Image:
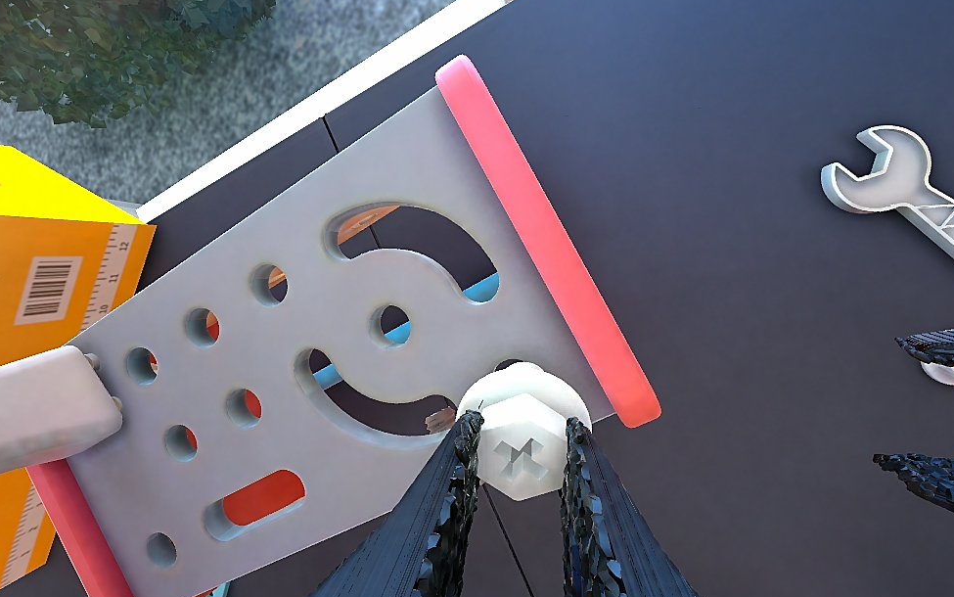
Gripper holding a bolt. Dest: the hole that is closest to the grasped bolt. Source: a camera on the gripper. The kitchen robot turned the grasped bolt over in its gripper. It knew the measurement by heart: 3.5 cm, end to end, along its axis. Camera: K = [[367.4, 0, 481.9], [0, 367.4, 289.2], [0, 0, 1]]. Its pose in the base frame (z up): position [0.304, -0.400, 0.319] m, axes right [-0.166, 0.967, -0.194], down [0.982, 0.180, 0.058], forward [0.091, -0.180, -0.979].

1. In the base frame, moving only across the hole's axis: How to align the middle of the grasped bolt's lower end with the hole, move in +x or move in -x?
+x
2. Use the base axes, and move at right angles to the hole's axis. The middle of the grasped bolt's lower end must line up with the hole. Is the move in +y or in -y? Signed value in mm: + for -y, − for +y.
+3.5
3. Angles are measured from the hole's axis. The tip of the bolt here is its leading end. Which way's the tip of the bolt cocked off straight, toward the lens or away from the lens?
Toward
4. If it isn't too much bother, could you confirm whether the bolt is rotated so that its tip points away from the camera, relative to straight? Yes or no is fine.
No
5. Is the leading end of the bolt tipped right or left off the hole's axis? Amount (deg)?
7° left
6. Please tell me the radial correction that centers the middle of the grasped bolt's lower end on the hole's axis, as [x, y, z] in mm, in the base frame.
[3.2, -3.5, 0.0]
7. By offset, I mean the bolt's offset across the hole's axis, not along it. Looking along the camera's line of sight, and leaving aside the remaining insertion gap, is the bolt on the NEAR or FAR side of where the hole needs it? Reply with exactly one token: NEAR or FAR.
NEAR
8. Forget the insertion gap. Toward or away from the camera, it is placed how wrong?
Too much toward the camera
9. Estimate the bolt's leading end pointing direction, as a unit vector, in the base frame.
[-0.21, -0.10, -0.97]
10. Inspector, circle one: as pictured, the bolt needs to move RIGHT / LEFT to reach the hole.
Left
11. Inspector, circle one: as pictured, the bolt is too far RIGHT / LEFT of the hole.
Right
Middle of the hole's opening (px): (513, 382)
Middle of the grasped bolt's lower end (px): (525, 379)
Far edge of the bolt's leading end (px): (518, 397)
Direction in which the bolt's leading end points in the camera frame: [0.13, -0.28, 0.95]
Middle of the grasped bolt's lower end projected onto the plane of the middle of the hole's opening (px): (526, 375)
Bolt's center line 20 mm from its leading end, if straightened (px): (519, 402)
